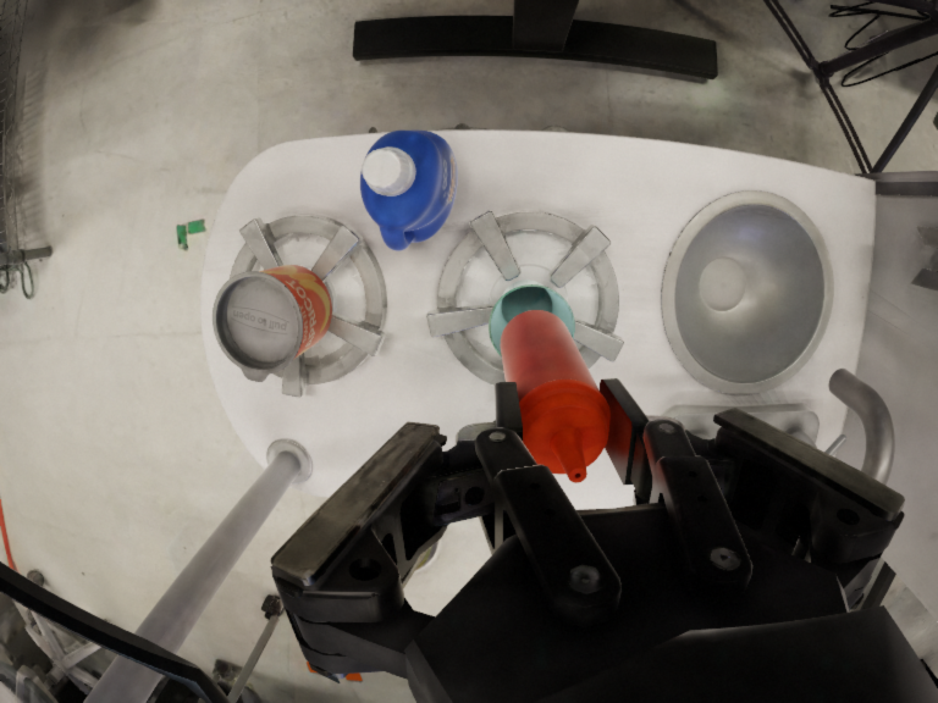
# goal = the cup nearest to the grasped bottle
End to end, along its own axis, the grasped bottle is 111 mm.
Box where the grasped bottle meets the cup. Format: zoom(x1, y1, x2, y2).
zoom(360, 220, 610, 470)
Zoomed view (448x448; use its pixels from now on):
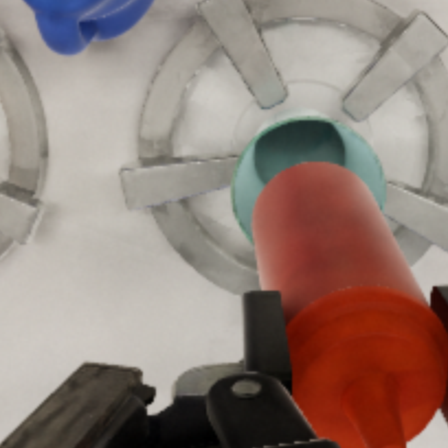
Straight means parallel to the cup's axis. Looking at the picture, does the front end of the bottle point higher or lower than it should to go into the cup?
higher
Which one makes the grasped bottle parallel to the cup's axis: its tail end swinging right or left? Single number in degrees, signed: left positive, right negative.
3
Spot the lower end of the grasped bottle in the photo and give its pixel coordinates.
[314, 220]
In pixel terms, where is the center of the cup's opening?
[308, 193]
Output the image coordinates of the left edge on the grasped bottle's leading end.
[251, 220]
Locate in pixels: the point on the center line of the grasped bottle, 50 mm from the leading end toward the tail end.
[339, 297]
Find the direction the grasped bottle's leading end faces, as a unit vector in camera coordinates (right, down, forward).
[0.01, -0.36, 0.93]
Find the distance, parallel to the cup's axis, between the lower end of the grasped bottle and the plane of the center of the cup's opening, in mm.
Hard to tell from nearly end-on: about 25 to 53 mm. A look from the side would help.
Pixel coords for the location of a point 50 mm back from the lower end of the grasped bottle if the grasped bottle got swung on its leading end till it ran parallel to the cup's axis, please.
[329, 276]
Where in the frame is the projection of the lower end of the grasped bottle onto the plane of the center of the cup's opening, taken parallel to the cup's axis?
[307, 193]
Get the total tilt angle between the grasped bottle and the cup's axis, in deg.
6 deg
